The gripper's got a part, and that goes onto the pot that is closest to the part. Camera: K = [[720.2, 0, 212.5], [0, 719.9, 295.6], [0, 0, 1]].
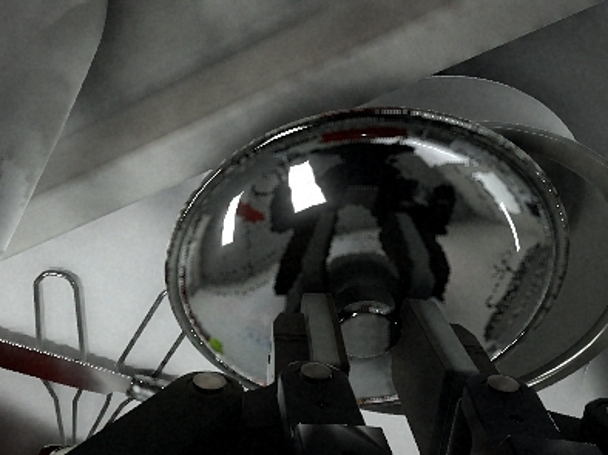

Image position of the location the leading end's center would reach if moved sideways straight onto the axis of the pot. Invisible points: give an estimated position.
(438, 305)
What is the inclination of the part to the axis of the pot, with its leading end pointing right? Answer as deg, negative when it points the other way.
-1
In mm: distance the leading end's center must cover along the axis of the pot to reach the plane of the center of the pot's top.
2.6 mm
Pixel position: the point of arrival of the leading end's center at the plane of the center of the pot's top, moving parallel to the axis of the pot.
(358, 272)
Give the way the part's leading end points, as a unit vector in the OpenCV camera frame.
[0.06, -0.69, 0.72]
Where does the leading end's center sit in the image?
(358, 279)
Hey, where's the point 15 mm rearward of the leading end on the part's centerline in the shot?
(364, 323)
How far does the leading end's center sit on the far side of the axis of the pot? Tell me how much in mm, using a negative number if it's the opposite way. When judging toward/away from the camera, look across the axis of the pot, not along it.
-12.8
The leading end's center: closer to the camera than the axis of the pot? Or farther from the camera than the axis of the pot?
closer
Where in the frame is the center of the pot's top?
(437, 298)
